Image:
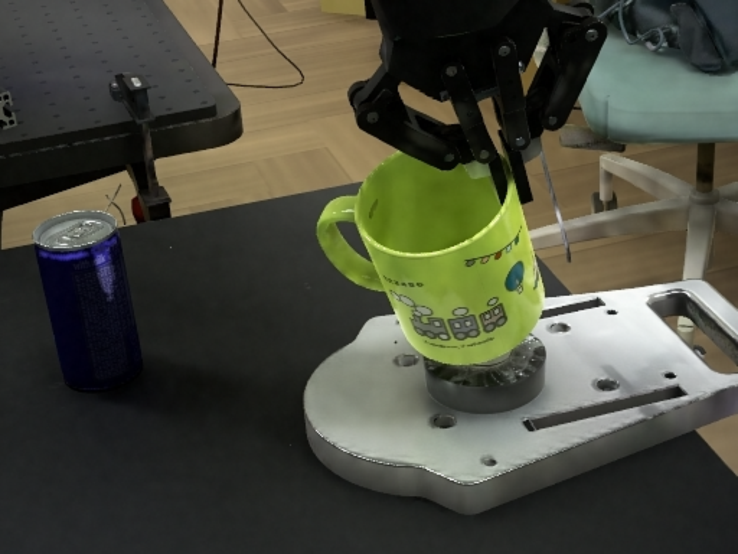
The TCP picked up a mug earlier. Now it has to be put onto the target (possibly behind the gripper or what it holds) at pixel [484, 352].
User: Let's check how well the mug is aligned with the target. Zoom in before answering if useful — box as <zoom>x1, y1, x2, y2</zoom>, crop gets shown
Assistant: <zoom>280, 30, 680, 430</zoom>
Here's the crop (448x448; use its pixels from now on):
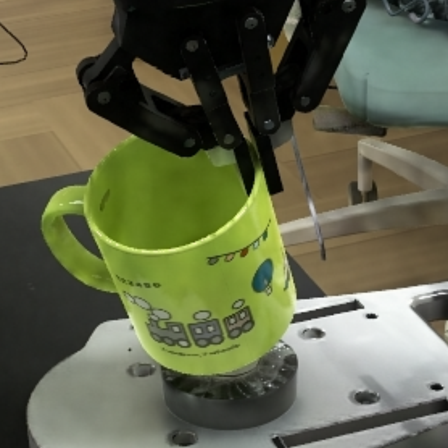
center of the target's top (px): [228, 361]
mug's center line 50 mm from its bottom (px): [193, 247]
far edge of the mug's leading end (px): [207, 250]
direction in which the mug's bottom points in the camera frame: [0.28, 0.63, 0.72]
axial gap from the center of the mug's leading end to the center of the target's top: 29.6 mm
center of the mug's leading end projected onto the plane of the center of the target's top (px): [217, 359]
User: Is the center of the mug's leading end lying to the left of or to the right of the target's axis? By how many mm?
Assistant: left, 5.6 mm
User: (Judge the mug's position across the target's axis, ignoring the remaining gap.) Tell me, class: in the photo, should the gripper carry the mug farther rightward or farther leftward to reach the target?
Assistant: It should carry it farther rightward.
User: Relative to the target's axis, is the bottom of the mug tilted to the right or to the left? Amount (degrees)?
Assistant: right, 11°
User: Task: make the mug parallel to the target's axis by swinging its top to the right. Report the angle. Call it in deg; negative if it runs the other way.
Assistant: 11
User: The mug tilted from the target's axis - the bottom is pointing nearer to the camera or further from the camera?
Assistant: further
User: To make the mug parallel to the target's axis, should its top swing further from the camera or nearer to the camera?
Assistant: further
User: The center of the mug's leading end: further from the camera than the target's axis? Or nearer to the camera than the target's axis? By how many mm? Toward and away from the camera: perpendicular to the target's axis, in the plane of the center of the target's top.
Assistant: further, 2.3 mm
